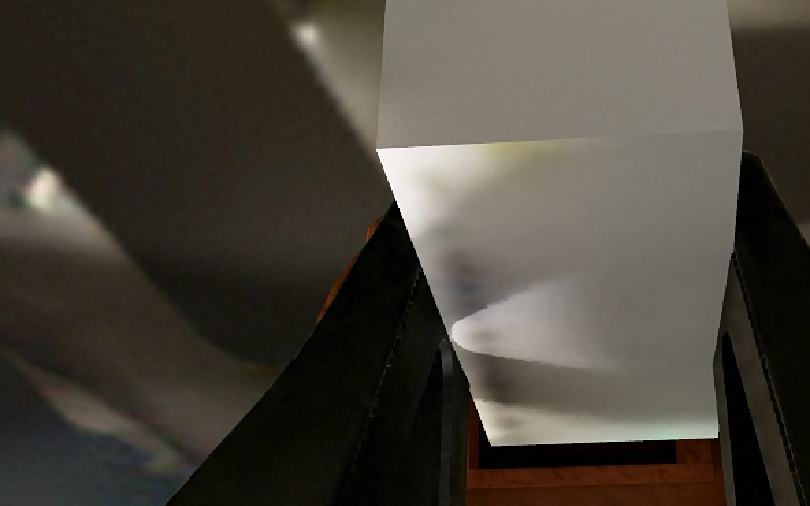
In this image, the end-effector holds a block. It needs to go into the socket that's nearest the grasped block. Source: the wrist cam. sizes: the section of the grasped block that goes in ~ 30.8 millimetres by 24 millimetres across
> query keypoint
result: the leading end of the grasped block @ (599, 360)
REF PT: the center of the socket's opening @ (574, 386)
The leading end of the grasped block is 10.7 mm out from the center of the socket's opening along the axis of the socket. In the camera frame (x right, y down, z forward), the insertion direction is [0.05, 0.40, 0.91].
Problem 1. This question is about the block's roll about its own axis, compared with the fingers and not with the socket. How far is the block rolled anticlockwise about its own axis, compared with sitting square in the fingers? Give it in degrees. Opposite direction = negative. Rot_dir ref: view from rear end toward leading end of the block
1

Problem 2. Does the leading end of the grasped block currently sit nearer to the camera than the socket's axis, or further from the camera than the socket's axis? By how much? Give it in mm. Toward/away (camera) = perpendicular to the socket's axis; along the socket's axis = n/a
0 mm

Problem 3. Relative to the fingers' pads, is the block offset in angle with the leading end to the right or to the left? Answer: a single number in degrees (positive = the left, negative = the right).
2

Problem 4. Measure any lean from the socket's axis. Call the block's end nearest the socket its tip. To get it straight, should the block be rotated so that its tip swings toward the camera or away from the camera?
Away from the camera

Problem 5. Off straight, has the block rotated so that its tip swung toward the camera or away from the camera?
Toward the camera

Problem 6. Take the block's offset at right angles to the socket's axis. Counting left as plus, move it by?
4 mm

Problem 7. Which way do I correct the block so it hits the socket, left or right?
left
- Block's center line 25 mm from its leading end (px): (598, 271)
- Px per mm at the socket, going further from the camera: 6.3
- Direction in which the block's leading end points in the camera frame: [0.06, 0.45, 0.89]
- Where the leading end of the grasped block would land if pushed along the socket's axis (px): (599, 388)
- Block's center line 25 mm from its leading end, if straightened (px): (602, 280)
